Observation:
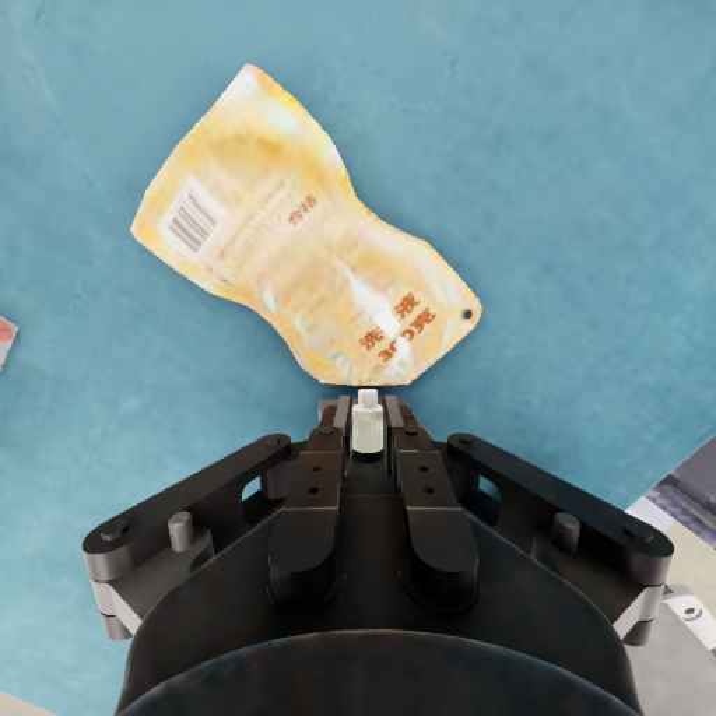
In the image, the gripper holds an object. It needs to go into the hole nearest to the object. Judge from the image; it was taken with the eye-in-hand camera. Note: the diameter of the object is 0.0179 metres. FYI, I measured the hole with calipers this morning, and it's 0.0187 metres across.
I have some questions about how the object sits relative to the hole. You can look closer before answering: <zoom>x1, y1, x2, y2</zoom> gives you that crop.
<zoom>310, 360, 450, 500</zoom>
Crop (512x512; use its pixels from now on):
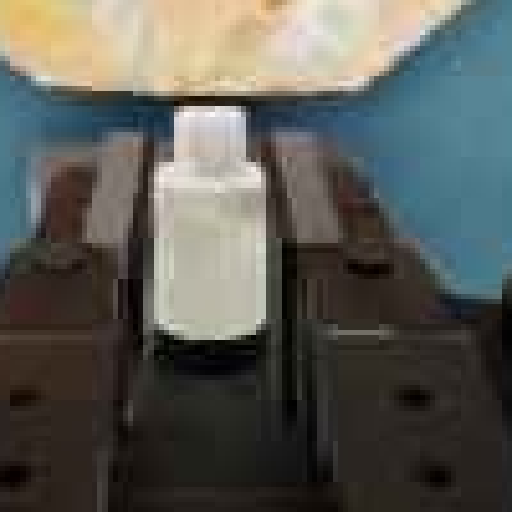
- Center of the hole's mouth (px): x=205, y=336
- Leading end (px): x=208, y=321
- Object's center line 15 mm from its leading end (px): x=210, y=209
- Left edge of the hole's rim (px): x=134, y=334
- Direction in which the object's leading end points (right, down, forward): [-0.01, 1.00, 0.06]
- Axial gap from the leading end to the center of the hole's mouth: 4 mm
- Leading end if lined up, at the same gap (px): x=205, y=312
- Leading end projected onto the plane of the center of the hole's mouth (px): x=208, y=345
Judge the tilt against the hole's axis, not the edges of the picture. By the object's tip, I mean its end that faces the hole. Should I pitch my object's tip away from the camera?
Yes.
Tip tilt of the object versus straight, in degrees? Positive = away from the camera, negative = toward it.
-13.2°
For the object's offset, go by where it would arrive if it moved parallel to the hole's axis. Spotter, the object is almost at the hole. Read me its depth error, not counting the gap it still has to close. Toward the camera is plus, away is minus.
+2 mm
